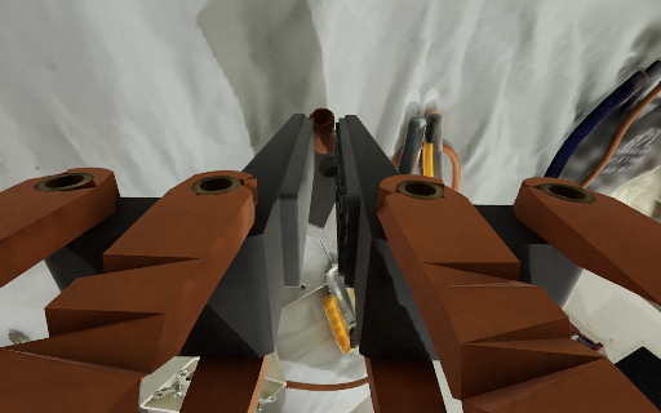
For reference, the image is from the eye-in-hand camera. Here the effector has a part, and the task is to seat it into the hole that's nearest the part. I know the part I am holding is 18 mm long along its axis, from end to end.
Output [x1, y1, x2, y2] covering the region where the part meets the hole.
[270, 80, 400, 210]
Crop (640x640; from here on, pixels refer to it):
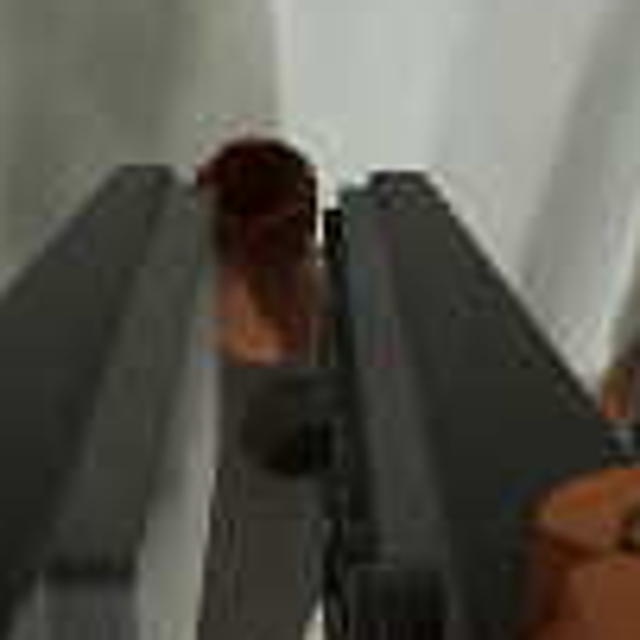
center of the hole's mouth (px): (300, 423)
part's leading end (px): (274, 323)
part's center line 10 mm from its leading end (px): (264, 247)
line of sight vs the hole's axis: 30°
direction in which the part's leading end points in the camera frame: [0.06, 0.36, 0.93]
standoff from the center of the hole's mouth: 22.0 mm
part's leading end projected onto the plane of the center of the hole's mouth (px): (321, 451)

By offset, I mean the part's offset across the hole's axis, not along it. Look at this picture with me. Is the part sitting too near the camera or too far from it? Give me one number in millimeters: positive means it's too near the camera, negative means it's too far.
+3.5 mm

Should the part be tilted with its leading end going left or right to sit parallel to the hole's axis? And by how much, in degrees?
7° right

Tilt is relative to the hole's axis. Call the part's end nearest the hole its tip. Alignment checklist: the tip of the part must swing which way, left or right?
right
